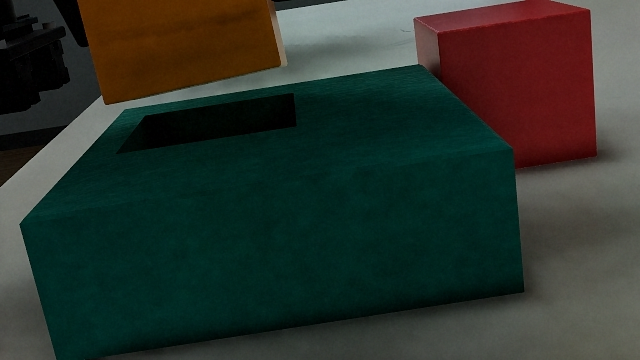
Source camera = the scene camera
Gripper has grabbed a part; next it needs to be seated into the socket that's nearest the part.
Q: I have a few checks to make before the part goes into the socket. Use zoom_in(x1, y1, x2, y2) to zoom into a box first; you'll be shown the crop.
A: zoom_in(10, 0, 370, 360)
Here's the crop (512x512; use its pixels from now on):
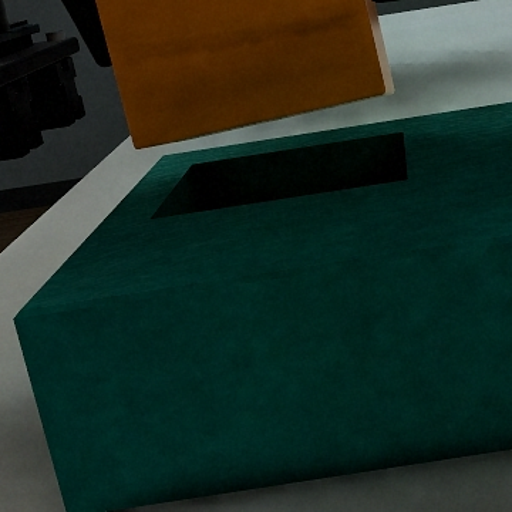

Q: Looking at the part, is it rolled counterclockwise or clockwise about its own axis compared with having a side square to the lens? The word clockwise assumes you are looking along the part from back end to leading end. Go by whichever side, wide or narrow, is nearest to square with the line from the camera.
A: clockwise

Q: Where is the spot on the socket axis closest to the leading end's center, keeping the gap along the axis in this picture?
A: [279, 118]

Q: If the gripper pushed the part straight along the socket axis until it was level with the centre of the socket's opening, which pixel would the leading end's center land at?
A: [287, 171]

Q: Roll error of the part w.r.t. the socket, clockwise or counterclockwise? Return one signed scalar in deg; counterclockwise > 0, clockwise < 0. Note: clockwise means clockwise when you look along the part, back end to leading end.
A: -1

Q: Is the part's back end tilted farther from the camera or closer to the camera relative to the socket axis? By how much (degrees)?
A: farther, 9°

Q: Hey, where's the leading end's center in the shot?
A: [277, 119]

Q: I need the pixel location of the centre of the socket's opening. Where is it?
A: [289, 171]

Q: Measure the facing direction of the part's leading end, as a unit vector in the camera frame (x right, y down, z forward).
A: [0.22, 0.97, 0.14]

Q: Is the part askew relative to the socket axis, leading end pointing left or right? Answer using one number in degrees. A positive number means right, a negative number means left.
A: 3

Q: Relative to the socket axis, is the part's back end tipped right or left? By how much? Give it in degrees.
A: left, 3°

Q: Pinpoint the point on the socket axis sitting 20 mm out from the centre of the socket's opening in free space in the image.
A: [267, 56]
